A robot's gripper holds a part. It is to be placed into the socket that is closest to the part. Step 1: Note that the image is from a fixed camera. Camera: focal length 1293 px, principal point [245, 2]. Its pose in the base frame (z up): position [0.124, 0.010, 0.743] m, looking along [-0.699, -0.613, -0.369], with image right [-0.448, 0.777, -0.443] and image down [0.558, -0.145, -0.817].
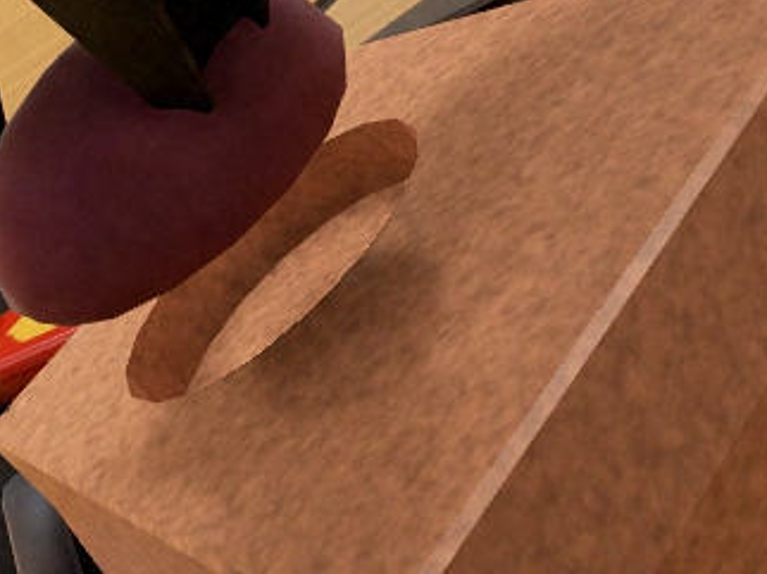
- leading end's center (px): [187, 173]
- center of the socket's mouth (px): [268, 251]
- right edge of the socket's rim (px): [405, 120]
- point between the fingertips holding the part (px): [123, 206]
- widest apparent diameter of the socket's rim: 388 px
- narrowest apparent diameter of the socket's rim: 124 px
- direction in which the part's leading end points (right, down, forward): [0.60, 0.74, 0.30]
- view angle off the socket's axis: 71 degrees
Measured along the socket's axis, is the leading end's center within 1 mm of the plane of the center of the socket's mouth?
no
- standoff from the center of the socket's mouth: 20.0 mm
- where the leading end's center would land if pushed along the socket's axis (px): [323, 321]
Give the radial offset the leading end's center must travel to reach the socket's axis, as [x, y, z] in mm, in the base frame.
[-17.0, -19.6, -6.1]
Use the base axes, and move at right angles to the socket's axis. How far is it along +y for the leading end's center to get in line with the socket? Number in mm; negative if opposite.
-19.6
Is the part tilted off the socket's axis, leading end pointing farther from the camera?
yes
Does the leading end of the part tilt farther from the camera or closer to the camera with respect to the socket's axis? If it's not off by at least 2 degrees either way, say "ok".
farther
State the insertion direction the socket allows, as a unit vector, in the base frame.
[0.00, 0.30, -0.95]
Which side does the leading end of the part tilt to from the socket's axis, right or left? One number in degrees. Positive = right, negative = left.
-2
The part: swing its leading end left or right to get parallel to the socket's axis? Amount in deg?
2 degrees right
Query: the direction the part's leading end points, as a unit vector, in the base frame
[-0.06, 0.17, -0.98]
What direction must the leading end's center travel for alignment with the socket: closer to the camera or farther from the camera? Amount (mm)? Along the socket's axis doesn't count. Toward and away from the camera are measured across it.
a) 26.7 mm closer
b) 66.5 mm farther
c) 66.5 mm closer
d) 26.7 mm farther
d
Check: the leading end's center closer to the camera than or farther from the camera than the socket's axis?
closer
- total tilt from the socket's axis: 8 degrees
